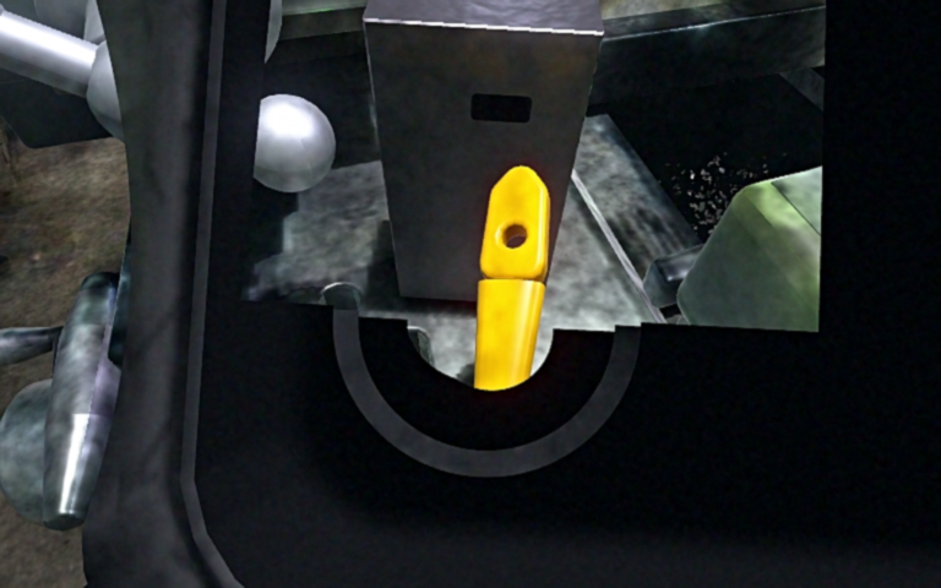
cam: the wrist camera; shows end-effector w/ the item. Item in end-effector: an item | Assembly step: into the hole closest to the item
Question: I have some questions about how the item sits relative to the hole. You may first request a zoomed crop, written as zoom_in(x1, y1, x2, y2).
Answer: zoom_in(320, 40, 690, 410)
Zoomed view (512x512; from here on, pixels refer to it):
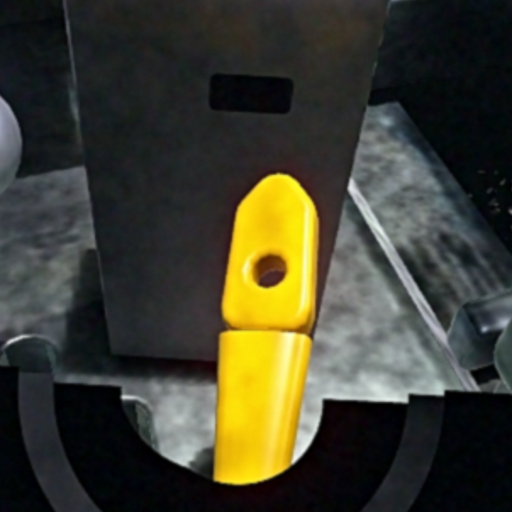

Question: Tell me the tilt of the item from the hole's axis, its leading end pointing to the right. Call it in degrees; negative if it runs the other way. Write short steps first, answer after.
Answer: Leading end at (281, 181)
30 mm back along its center line: (263, 356)
If it were straight, that would be at (281, 325)
The difference has a component of 16.2 px to the left
At about 6.97 px/mm, that's 16.2 / 6.97 = 2.3 mm
Its back end leans asin(2.3 / 30) = 4° that way, so its leading end points to the right
So: 4

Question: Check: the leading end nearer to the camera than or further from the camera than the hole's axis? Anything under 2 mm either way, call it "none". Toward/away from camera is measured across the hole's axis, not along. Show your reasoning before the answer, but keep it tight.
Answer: Leading end at (281, 181), hole at (250, 94)
Gap along the axis ≈ 18.5 mm
Pushed straight in, it lands at (281, 112)
Its miss has a component of 17.9 px further from the camera
Scale that way ≈ 4.94 px/mm
Offset = 17.9 / 4.94 = 3.6 mm
So: Further

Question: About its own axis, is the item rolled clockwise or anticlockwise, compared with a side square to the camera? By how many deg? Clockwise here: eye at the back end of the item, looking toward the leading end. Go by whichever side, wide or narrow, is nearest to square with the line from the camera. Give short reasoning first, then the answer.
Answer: Across its leading end, its midline runs from (263, 182) to (300, 181)
Square to the camera, that would run from (262, 180) to (300, 183)
So it's rolled about 13° anticlockwise
So: 13° anticlockwise

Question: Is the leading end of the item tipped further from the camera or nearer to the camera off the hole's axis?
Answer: Nearer

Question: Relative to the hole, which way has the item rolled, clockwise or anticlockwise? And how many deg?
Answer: 15° anticlockwise

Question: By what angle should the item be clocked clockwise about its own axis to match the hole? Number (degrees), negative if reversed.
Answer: 15
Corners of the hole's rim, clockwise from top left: (209, 73), (294, 78), (289, 114), (208, 110)
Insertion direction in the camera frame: [0.06, -0.80, 0.60]
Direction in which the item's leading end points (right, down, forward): [0.12, -0.95, 0.30]
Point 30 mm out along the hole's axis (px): (245, 213)
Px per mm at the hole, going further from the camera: 5.0
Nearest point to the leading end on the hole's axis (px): (247, 163)
